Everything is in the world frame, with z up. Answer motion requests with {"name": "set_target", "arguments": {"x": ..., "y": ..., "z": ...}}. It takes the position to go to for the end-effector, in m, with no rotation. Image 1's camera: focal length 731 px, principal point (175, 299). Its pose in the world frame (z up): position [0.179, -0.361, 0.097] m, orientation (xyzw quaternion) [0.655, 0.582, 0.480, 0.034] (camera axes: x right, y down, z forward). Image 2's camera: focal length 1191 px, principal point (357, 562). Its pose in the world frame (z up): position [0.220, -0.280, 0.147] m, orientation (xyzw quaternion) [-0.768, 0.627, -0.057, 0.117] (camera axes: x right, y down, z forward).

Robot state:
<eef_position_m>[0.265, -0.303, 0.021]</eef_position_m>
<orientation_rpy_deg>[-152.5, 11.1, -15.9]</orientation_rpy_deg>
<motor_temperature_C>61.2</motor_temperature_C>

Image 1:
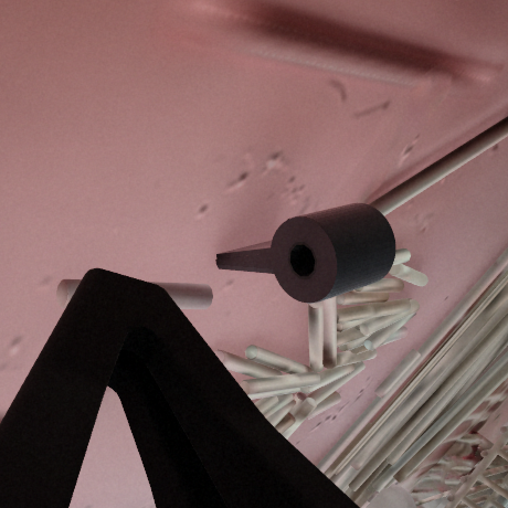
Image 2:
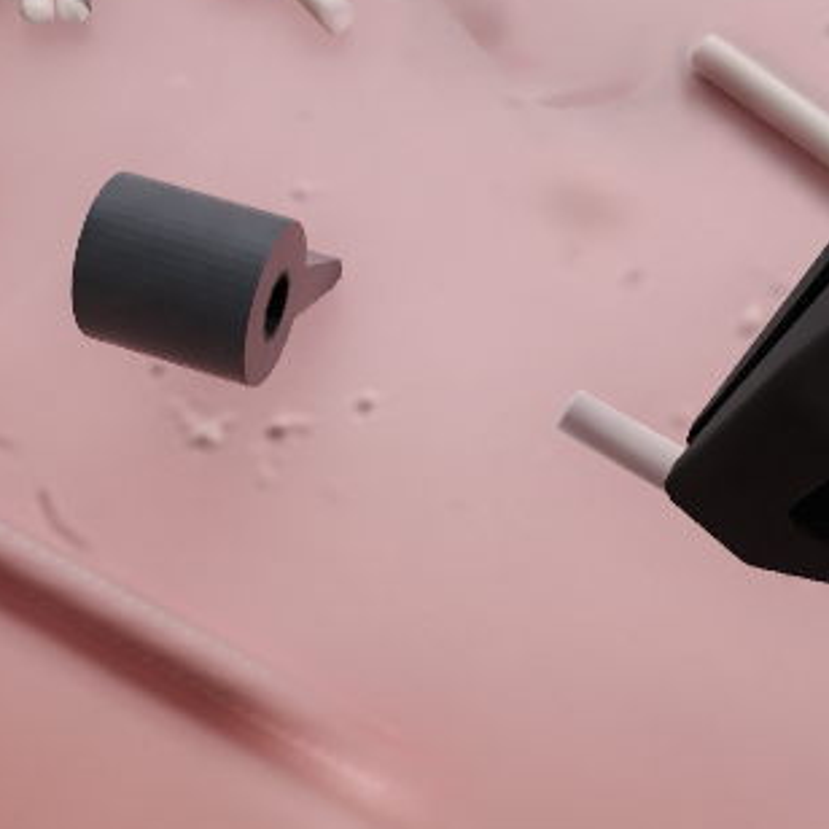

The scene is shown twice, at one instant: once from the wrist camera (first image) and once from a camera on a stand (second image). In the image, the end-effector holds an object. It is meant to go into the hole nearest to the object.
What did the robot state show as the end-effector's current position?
[0.265, -0.303, 0.021]
